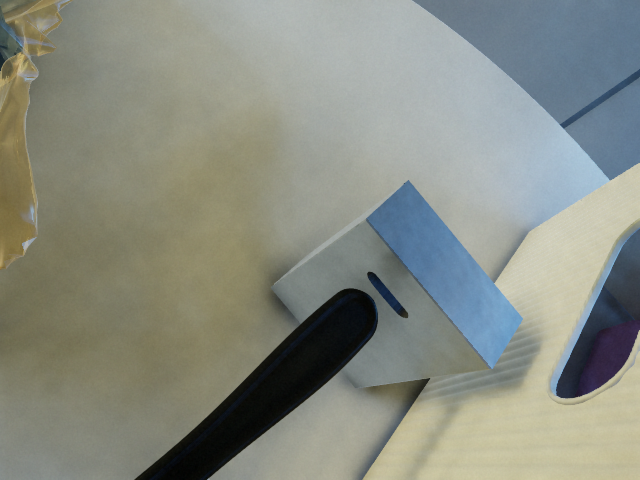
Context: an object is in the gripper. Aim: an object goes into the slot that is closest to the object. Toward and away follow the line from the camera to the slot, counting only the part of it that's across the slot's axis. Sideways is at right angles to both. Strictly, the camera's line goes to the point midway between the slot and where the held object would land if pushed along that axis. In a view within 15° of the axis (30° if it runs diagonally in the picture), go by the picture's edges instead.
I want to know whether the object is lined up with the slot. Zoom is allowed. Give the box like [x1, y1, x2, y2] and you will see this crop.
[160, 200, 440, 480]
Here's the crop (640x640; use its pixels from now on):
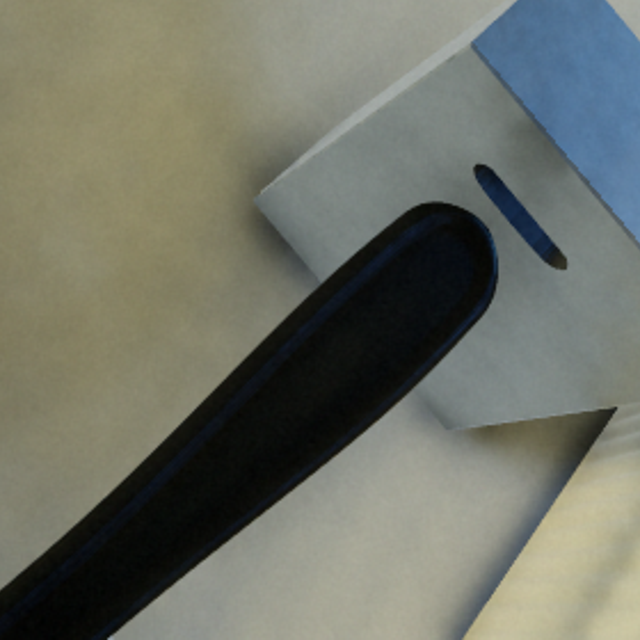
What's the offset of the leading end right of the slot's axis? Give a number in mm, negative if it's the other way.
-3.3
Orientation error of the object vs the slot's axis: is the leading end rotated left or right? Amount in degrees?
4° right
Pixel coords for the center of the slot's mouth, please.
[519, 217]
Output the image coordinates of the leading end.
[482, 226]
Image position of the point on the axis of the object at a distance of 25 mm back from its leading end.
[371, 328]
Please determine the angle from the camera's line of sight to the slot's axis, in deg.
56
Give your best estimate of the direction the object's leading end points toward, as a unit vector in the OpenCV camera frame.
[0.68, -0.51, 0.52]
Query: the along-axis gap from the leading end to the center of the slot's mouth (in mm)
7.1
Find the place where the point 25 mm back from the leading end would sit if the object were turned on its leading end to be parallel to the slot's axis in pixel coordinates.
[381, 336]
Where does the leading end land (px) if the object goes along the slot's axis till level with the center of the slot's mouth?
[507, 199]
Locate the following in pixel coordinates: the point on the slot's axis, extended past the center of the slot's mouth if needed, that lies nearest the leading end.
[493, 245]
